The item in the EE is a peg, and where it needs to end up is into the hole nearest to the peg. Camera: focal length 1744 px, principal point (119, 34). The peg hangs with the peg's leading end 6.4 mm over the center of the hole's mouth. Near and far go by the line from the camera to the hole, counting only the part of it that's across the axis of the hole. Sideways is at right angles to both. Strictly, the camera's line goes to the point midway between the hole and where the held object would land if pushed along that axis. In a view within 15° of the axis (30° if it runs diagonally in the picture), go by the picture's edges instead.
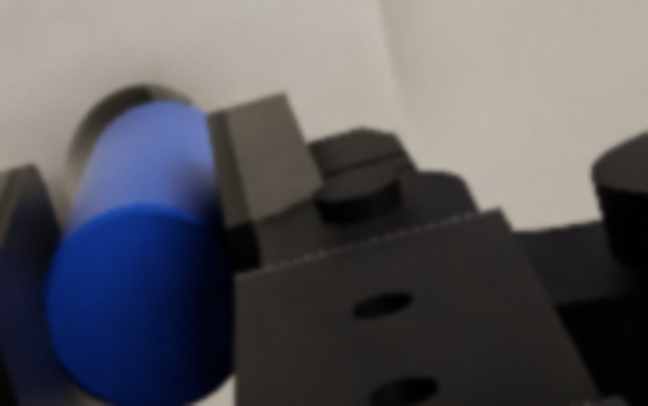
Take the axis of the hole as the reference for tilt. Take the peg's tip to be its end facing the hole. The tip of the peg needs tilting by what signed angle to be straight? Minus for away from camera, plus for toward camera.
+25°

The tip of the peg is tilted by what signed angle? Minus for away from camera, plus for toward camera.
-25°

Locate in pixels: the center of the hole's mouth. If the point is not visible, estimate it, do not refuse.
(141, 165)

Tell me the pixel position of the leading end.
(165, 178)

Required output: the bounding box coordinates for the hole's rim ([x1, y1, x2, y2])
[66, 85, 213, 243]

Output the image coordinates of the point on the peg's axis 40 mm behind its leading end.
(152, 279)

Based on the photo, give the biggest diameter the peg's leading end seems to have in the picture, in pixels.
157 px

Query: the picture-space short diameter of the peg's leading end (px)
152 px

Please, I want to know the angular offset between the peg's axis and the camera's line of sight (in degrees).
11°

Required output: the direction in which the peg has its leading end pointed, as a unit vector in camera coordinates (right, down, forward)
[0.05, -0.12, 0.99]

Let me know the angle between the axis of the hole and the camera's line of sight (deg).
28°

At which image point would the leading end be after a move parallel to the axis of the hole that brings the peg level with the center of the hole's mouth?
(139, 163)
